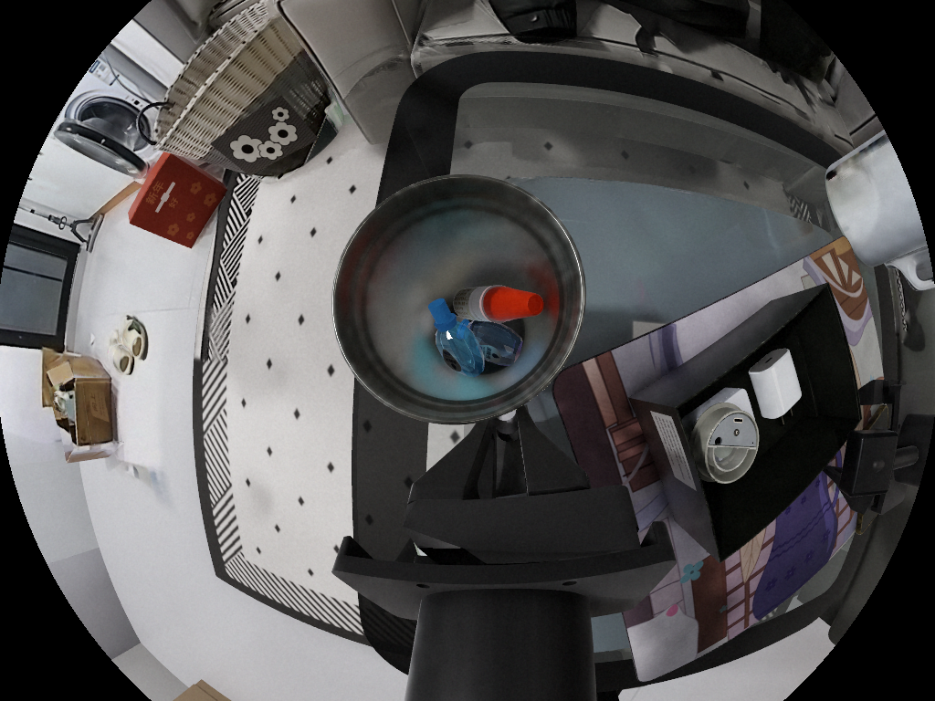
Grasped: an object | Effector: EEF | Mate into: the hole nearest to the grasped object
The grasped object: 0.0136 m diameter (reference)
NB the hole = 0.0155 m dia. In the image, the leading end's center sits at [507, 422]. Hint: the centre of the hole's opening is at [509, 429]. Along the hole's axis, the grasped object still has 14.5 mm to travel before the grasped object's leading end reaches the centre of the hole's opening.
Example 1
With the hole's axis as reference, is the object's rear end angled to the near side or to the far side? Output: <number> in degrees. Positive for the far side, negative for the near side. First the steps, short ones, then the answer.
If it were straight, the object would be seen about 25° from end-on
It's seen about 25° from end-on
Its rear end leans 25 - 25 = 0°
Answer: 0

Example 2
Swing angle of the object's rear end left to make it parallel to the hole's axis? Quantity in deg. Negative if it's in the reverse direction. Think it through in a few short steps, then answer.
Leading end at [507, 422]
10 mm back along its center line: [505, 414]
If it were straight, that would be at [506, 414]
The difference has a component of 0.2 px left
At about 1.95 px/mm, that's 0.2 / 1.95 = 0.1 mm
Its rear end leans asin(0.1 / 10) = 1° that way, so its leading end points right
Answer: -1

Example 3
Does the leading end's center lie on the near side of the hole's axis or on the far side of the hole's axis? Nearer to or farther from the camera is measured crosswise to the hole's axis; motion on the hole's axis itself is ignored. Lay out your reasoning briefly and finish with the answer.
Leading end at [507, 422], hole at [509, 429]
Gap along the axis ≈ 14.5 mm
Pushed straight in, it lands at [510, 433]
Its miss has a component of 3.6 px to the near side
Scale that way ≈ 1.56 px/mm
Offset = 3.6 / 1.56 = 2.3 mm
Answer: near side
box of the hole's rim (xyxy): [496, 417, 522, 441]
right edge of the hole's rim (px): [522, 426]
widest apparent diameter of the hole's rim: 27 px
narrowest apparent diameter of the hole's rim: 23 px
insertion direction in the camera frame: [0.19, 0.60, 0.77]
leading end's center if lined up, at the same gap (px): [507, 419]
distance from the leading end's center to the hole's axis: 2.3 mm
